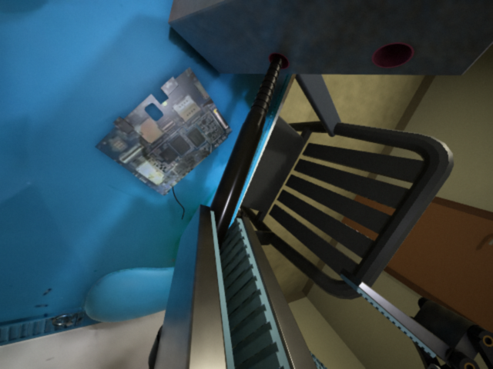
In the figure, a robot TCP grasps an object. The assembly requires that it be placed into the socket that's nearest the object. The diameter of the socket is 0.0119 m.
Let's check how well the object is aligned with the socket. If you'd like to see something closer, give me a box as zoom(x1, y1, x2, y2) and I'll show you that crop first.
zoom(230, 20, 330, 120)
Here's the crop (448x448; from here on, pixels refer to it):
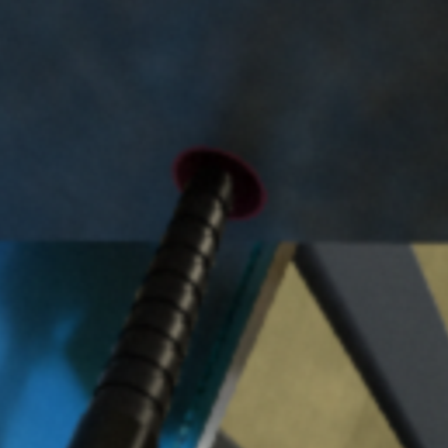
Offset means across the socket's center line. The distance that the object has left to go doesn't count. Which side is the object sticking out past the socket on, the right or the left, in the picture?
left
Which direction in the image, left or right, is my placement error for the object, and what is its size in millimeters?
Left, 1 mm
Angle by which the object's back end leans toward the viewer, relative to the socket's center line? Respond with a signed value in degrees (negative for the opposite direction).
15
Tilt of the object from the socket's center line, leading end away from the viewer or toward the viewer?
away
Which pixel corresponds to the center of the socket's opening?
(218, 185)
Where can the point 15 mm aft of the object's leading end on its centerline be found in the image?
(174, 287)
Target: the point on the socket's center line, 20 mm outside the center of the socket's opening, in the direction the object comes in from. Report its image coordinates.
(158, 341)
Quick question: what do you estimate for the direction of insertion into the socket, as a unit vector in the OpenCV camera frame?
[0.37, -0.91, -0.19]
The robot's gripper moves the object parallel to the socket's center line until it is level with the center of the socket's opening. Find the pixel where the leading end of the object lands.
(217, 173)
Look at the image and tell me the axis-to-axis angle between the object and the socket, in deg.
15
